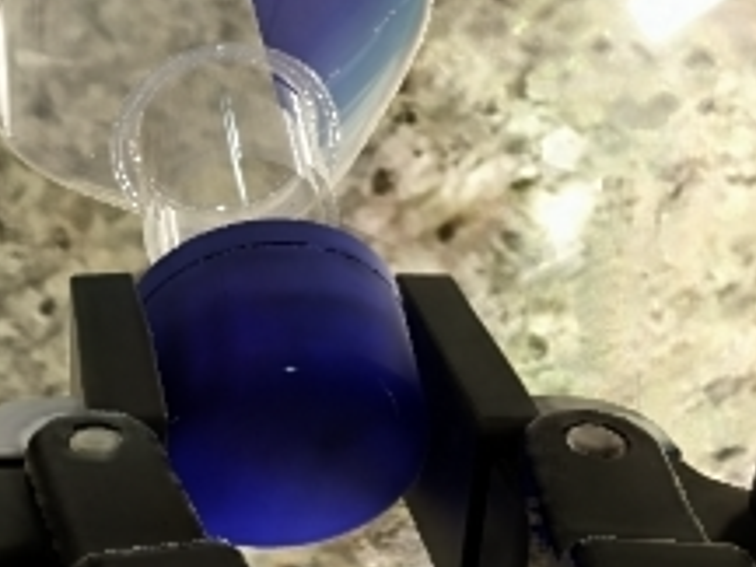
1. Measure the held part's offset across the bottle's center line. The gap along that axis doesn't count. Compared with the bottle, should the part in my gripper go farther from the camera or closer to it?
It should go farther from the camera.
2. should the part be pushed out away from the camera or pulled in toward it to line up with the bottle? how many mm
pushed out away from the camera, 5.5 mm
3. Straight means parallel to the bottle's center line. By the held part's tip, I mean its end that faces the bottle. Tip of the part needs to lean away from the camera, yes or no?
Yes
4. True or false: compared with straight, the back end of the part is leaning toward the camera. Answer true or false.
false
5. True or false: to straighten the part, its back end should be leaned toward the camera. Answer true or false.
true
